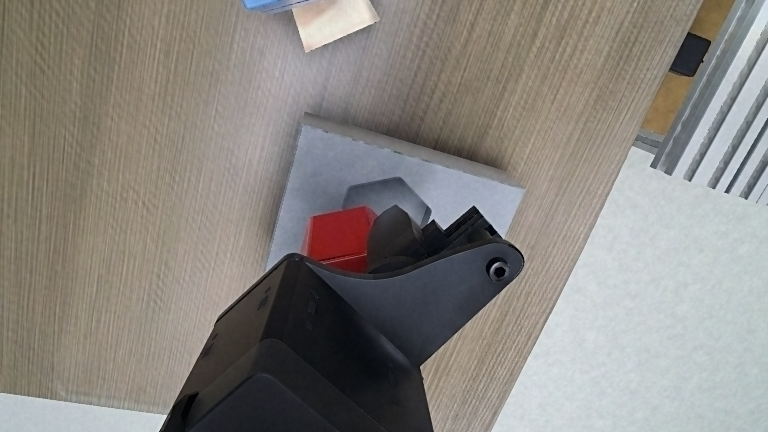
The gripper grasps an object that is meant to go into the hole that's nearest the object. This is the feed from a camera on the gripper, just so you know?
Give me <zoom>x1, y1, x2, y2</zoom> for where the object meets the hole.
<zoom>210, 90, 500, 380</zoom>
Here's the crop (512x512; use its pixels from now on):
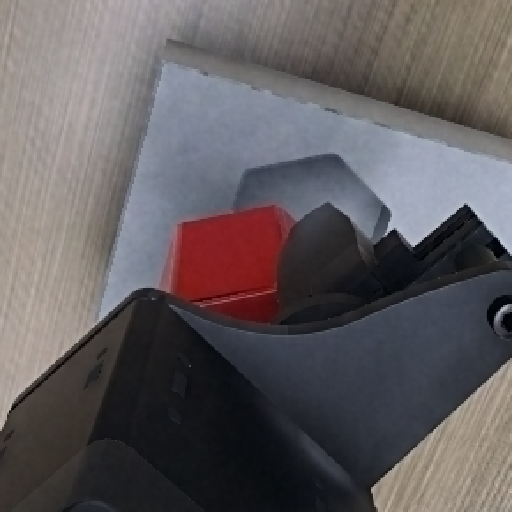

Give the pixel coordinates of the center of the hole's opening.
(305, 233)

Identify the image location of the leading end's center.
(247, 291)

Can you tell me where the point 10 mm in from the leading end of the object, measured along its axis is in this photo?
(249, 311)

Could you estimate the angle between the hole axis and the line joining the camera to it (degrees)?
23°

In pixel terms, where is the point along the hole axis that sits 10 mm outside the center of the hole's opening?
(309, 249)

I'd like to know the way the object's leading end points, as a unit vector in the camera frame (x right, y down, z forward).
[-0.11, -0.37, 0.92]

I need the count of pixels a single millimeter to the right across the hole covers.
3.9

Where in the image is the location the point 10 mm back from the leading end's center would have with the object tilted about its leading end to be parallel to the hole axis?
(249, 311)

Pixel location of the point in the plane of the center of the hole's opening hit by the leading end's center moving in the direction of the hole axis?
(243, 247)

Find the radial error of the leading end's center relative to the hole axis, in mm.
16.2 mm
